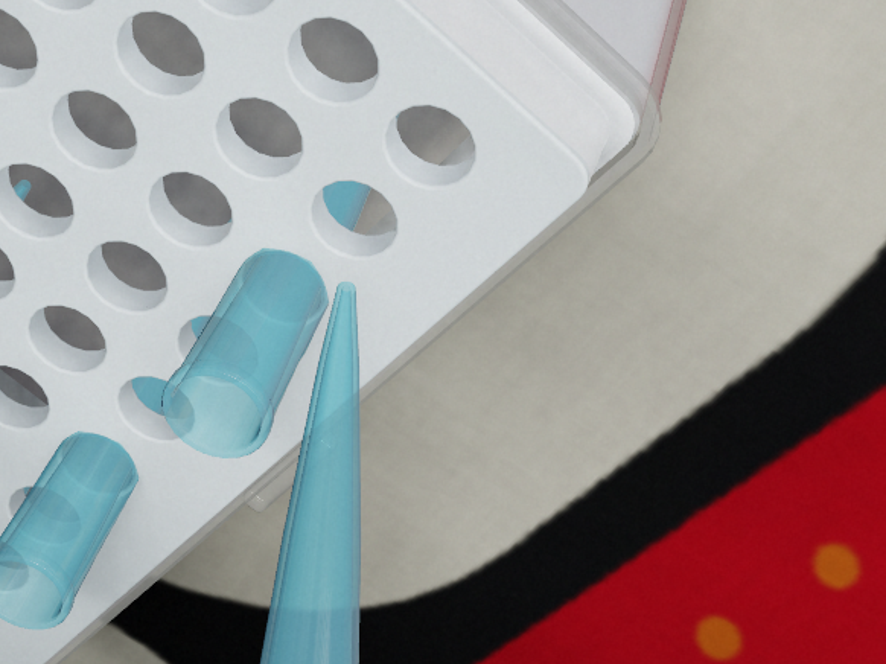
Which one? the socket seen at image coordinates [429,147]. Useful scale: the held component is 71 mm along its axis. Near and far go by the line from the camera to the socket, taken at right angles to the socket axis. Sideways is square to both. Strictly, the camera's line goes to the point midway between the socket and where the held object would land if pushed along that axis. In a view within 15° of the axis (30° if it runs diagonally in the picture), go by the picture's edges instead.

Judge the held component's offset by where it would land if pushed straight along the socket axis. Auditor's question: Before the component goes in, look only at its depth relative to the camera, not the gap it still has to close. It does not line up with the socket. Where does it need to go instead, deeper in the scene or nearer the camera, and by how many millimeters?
Nearer the camera, 5.5 mm

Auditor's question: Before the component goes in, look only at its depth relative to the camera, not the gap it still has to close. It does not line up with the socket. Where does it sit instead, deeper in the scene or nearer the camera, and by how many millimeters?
Deeper in the scene, 5.5 mm

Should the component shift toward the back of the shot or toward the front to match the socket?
Toward the front

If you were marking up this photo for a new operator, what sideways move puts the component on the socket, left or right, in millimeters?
Right, 1.1 mm

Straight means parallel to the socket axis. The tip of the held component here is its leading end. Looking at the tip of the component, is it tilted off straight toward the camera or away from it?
Toward

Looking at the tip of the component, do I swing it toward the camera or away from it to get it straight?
Away

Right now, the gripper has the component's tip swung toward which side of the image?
Left

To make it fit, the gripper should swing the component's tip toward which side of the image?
Right

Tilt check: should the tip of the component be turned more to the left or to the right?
right
